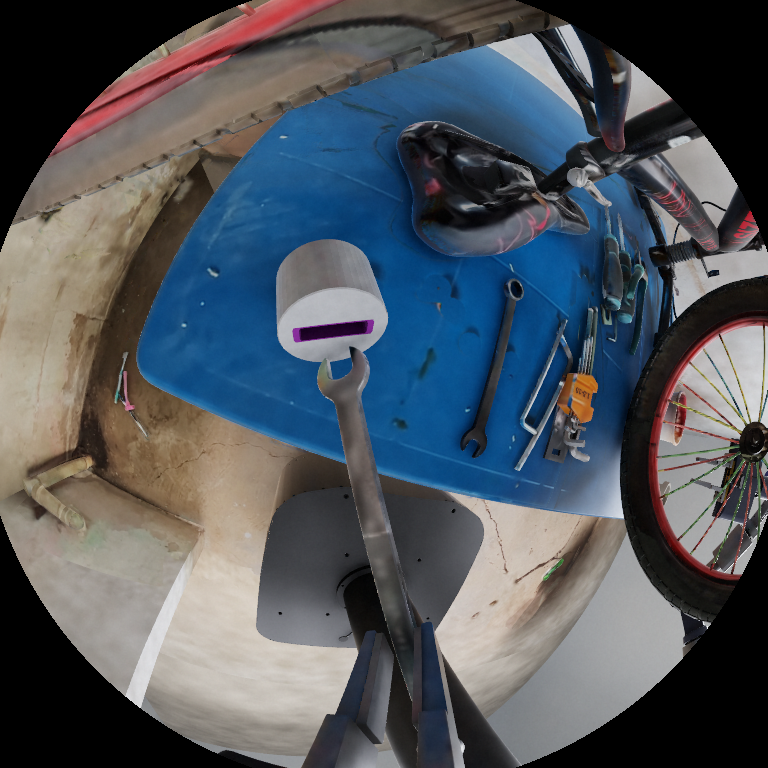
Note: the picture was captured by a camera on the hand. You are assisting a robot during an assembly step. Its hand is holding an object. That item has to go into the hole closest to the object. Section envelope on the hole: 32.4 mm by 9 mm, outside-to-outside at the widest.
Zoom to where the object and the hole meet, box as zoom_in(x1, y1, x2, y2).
zoom_in(180, 250, 480, 550)
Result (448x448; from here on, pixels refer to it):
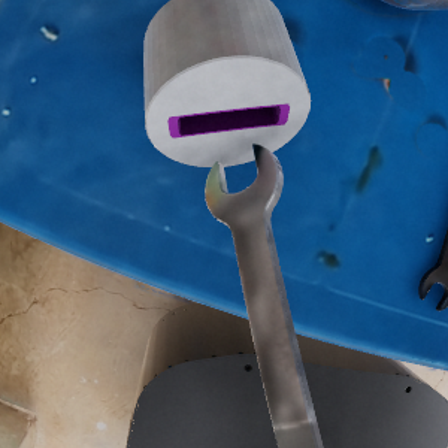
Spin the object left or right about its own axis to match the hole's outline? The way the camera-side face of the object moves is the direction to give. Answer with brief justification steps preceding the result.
Across its leading end, its midline runs from [214, 165] to [261, 142]
Matched to the hole, that would run from [209, 157] to [264, 151]
So it's rolled about 33° left
Answer: Right
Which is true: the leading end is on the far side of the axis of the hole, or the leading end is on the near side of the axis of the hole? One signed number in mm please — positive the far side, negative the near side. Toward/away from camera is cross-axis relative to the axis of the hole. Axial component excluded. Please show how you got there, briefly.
Leading end at [237, 154], hole at [229, 120]
Gap along the axis ≈ 1.7 mm
Pushed straight in, it lands at [236, 150]
Its miss has a component of 30.2 px to the far side
Scale that way ≈ 1.82 px/mm
Offset = 30.2 / 1.82 = 16.6 mm
Answer: 16.6
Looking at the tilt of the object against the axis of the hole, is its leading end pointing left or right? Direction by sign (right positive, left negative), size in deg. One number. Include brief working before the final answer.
Leading end at [237, 154]
50 mm back along its center line: [265, 295]
If it were straight, that would be at [268, 294]
The difference has a component of 3.2 px left
At about 3.41 px/mm, that's 3.2 / 3.41 = 0.9 mm
Its rear end leans asin(0.9 / 50) = 1° that way, so its leading end points right
Answer: 1
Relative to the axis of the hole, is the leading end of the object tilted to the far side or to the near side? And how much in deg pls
Near side, 1°
